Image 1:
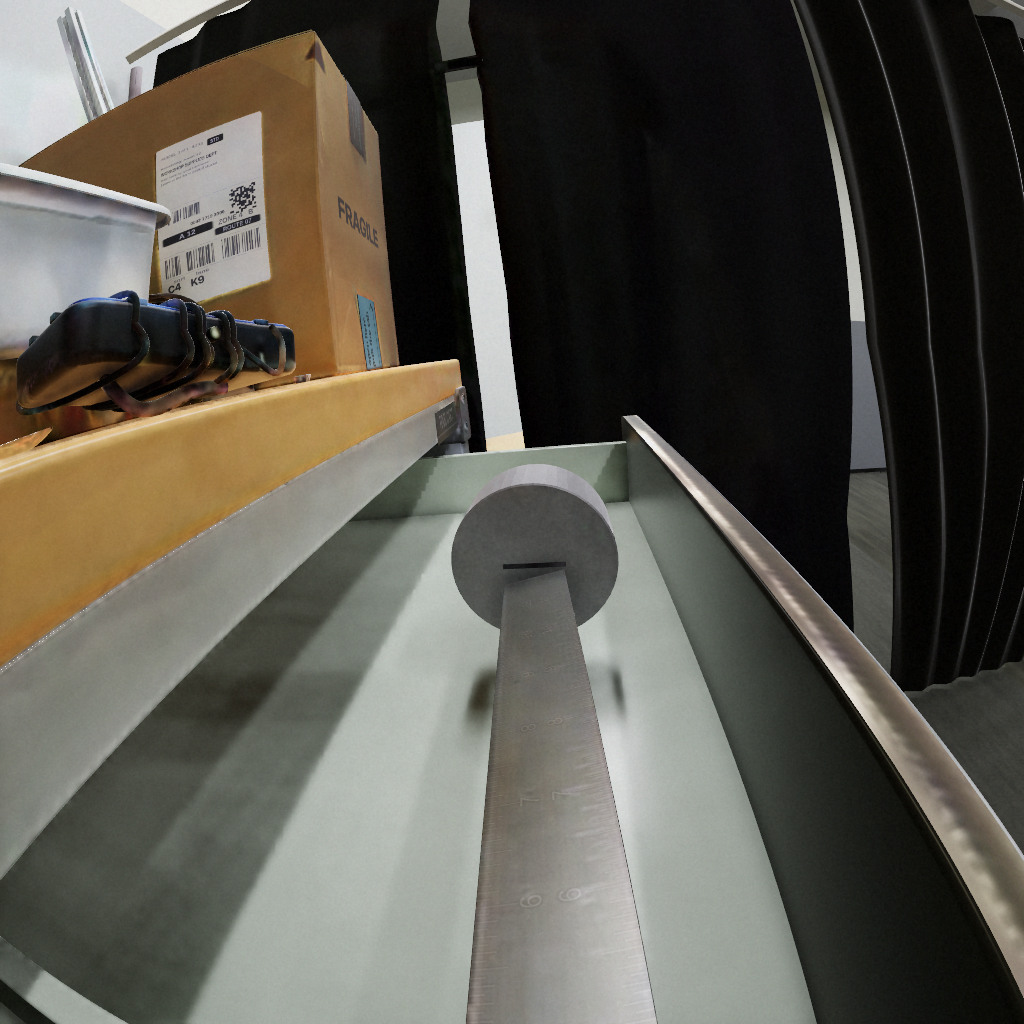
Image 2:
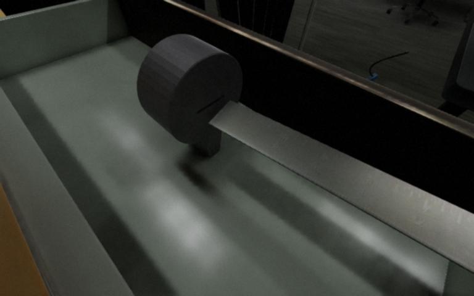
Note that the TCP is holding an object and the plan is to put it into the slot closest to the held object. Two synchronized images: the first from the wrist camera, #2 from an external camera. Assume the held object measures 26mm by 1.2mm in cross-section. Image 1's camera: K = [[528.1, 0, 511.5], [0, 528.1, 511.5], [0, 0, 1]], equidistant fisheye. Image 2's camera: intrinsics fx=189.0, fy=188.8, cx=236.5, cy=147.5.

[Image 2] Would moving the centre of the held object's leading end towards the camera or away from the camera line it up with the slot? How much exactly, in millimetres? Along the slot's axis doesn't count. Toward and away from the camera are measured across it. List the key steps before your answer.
Image 2: leading end at (219, 111), slot at (211, 104)
Image 1: leading end at (534, 578), slot at (534, 565)
Let g be the gap along the axis, d the offset away from image 2's camera, and s the offset downward in image 2
s ≈ 1.0 mm
In image 2 it looks 8.1 mm out along the axis: 0.81 g + 0.59 d = 8.1
In image 1 it looks 0.7 mm across the axis (right is positive): 0.74 d - 0.67 s = 0.7
Solving: g = 8.7 mm, d = 1.9 mm
Answer: towards, 1.9 mm
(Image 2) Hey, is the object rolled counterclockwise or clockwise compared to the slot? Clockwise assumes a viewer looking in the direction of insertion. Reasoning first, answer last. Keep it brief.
Across its leading end, its midline runs from (208, 123) to (230, 100)
Matched to the slot, that would run from (207, 121) to (230, 102)
So it's rolled about 11° counterclockwise
Answer: counterclockwise
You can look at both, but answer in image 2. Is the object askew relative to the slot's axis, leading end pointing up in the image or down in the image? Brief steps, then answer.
Leading end at (219, 111)
50 mm back along its center line: (278, 142)
If it were straight, that would be at (274, 149)
The difference has a component of 8.6 px up in the image
At about 1.58 px/mm, that's 8.6 / 1.58 = 5.4 mm
Its rear end leans asin(5.4 / 50) = 6° that way, so its leading end points down in the image
Answer: down
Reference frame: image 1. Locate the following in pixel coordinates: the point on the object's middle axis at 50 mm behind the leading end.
(537, 631)
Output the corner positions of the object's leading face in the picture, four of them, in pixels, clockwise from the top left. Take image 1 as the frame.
(503, 584), (564, 569), (564, 571), (504, 587)
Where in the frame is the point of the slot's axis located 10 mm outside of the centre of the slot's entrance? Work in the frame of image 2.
(220, 110)
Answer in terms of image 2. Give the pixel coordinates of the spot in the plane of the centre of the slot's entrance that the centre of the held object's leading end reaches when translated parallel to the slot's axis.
(211, 106)
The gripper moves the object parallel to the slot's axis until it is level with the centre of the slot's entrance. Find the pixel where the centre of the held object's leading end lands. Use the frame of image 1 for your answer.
(535, 569)
